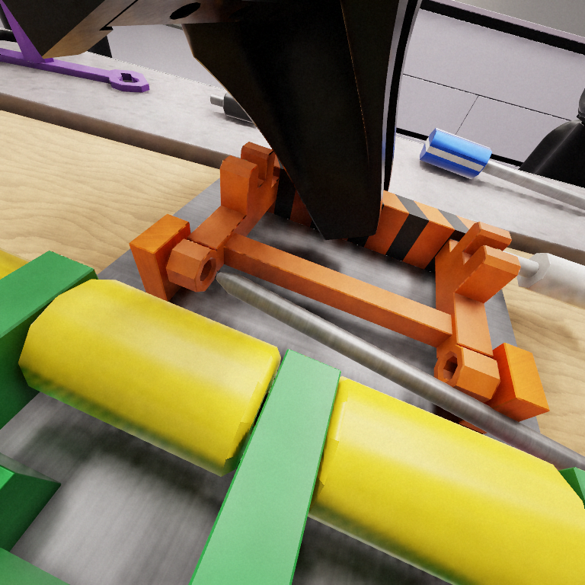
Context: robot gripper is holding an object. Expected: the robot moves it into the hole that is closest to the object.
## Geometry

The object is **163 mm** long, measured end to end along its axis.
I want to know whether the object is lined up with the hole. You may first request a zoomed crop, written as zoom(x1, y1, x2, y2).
zoom(160, 200, 310, 350)
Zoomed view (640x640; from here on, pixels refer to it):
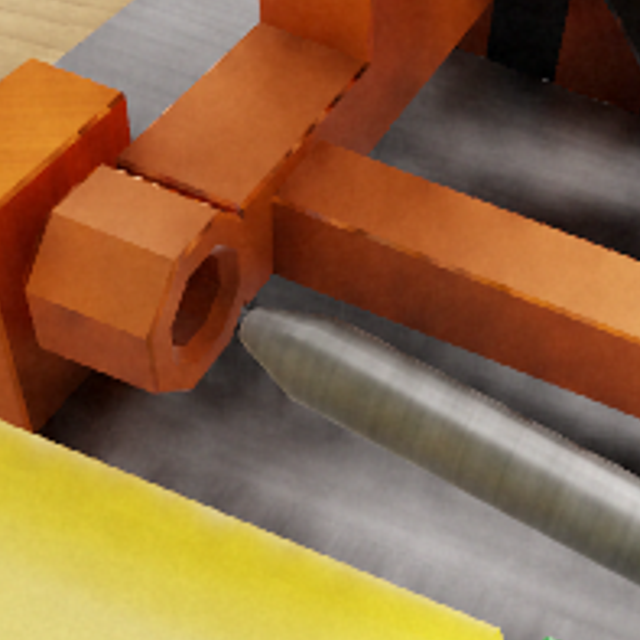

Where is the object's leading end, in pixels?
[247, 322]

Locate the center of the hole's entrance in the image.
[205, 305]

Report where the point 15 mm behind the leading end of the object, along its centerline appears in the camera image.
[449, 430]

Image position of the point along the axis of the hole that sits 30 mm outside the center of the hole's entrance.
[608, 466]

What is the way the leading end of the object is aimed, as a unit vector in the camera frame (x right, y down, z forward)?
[-0.88, -0.46, 0.09]

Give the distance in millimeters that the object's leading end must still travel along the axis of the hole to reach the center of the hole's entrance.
4.9 mm

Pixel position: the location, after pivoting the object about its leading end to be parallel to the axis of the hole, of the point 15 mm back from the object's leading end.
[460, 407]

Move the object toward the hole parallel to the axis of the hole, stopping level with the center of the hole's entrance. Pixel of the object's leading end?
[179, 295]

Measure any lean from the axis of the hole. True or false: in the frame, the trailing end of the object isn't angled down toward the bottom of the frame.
False

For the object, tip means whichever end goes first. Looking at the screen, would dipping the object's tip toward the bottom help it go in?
Yes

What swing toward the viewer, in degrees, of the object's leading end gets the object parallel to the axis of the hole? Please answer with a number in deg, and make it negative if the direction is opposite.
0.1

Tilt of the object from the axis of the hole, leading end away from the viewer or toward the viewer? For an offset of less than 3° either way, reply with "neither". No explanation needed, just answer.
neither

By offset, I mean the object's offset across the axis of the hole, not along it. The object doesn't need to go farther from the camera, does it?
Yes, it does.

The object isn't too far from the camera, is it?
No, it isn't.
